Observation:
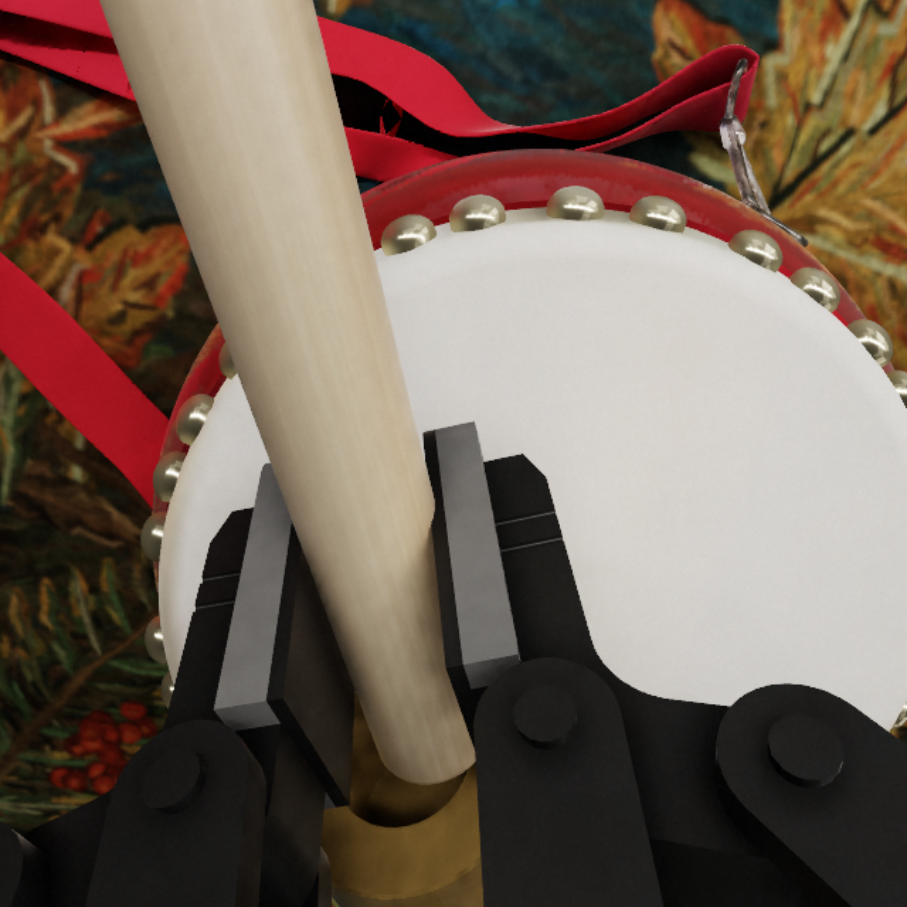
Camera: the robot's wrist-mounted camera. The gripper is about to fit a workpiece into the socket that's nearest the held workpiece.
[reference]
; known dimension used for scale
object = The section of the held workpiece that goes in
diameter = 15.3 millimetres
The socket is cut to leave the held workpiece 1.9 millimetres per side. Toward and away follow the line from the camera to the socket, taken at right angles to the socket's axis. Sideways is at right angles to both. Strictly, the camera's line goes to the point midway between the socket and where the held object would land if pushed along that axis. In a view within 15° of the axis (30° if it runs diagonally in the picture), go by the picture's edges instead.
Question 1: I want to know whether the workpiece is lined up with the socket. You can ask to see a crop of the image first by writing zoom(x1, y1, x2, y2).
zoom(140, 407, 640, 907)
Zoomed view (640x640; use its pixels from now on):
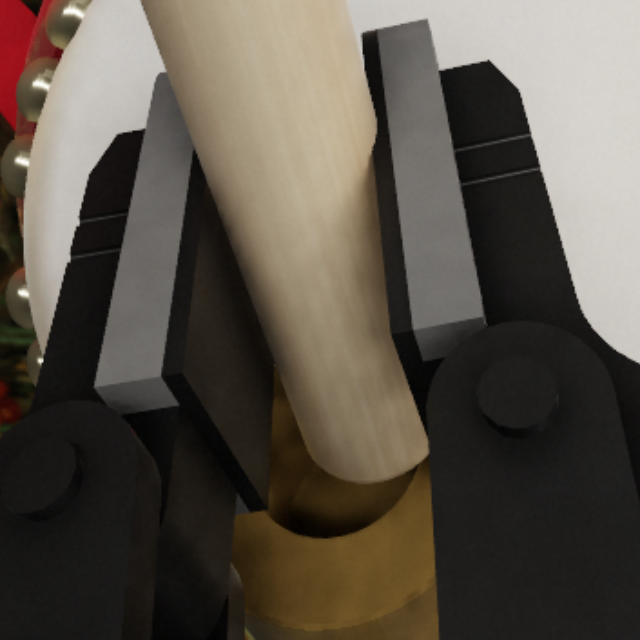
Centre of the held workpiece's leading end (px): [377, 427]
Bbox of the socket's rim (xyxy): [248, 366, 421, 538]
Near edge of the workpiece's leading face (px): [404, 481]
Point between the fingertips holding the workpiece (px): [319, 156]
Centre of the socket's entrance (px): [334, 446]
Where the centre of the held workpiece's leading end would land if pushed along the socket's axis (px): [382, 439]
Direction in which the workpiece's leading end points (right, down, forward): [0.20, 0.86, 0.47]
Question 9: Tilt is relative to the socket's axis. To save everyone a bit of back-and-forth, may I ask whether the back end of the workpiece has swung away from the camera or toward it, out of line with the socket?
Away
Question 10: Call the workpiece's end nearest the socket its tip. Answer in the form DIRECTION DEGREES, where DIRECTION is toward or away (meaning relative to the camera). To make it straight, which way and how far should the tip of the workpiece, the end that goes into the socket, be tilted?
away 12
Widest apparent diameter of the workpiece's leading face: 144 px
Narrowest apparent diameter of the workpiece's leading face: 111 px
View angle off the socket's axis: 30 deg
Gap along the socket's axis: 2.6 mm
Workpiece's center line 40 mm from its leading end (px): [280, 109]
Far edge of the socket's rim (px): [304, 376]
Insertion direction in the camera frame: [0.18, 0.73, 0.66]
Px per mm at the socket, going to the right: 9.6
